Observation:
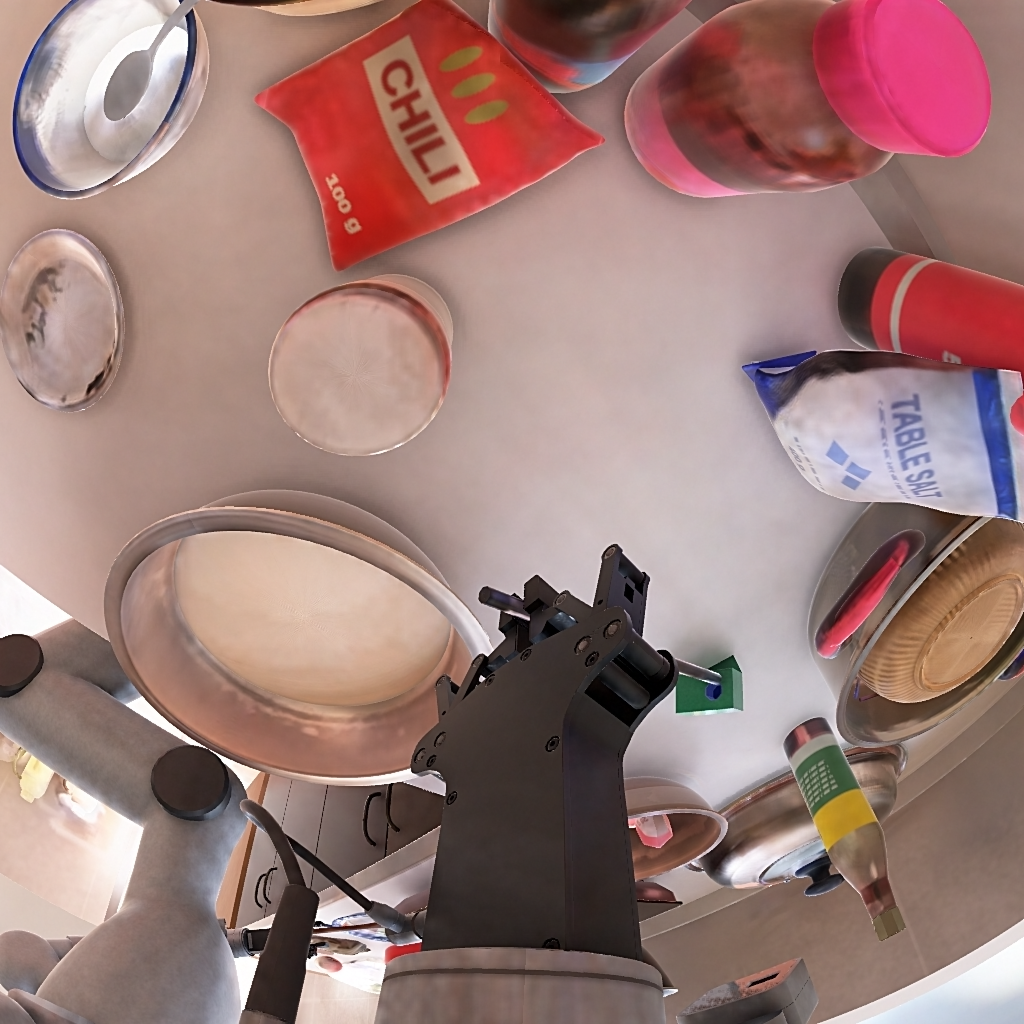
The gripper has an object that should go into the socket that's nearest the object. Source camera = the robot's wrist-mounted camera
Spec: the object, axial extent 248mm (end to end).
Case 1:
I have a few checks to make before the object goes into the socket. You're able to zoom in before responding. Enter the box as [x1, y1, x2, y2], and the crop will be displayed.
[660, 630, 760, 730]
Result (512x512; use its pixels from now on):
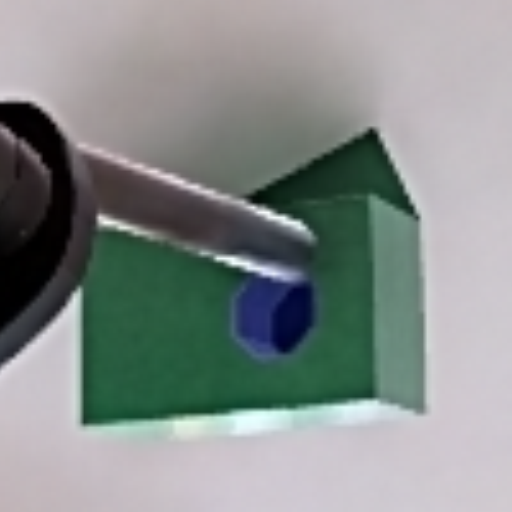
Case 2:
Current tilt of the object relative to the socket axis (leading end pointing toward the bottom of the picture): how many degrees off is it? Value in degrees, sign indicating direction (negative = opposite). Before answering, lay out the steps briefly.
Leading end at (292, 251)
50 mm back along its center line: (169, 210)
If it were straight, that would be at (171, 198)
The difference has a component of 11.3 px toward the bottom of the picture
At about 7.91 px/mm, that's 11.3 / 7.91 = 1.4 mm
Its back end leans asin(1.4 / 50) = 2° that way, so its leading end points toward the top of the picture
Answer: -2
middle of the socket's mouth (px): (275, 310)
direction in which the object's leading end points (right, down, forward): [0.64, 0.37, 0.67]
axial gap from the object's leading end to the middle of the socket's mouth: 0.4 mm
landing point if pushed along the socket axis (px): (293, 251)
